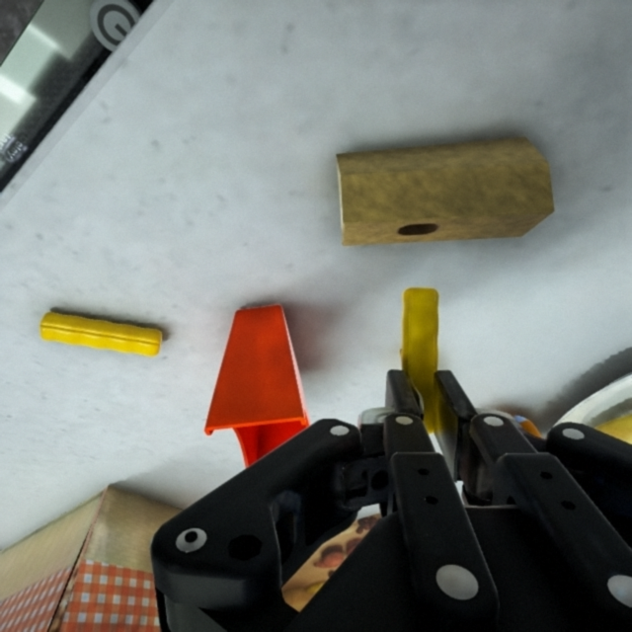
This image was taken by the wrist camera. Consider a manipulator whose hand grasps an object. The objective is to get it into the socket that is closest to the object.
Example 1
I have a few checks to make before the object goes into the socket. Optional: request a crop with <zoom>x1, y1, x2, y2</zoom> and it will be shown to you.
<zoom>280, 180, 540, 440</zoom>
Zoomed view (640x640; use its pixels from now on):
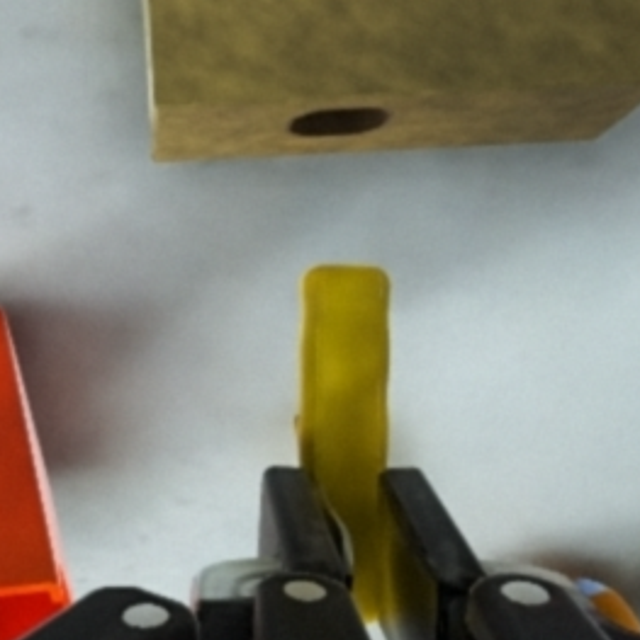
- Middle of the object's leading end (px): [344, 265]
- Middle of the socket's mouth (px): [338, 122]
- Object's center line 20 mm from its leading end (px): [342, 398]
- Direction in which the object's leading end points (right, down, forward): [0.02, -1.00, 0.02]
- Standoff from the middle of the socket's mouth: 19.6 mm
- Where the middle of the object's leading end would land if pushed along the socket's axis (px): [335, 140]
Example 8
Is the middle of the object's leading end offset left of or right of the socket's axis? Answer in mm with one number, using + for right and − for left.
-0.6
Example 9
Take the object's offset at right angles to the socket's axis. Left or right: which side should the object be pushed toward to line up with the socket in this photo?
right
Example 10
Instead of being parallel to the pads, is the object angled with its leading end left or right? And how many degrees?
0.3° right
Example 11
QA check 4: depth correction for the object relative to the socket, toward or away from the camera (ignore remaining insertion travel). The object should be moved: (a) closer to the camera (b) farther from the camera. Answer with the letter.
a
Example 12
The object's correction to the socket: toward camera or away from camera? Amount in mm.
Toward camera, 8.4 mm.
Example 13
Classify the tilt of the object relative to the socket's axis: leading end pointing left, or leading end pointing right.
Right
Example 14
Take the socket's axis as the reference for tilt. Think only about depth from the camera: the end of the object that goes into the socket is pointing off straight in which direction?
Toward the camera
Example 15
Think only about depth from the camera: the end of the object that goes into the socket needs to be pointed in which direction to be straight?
Away from the camera
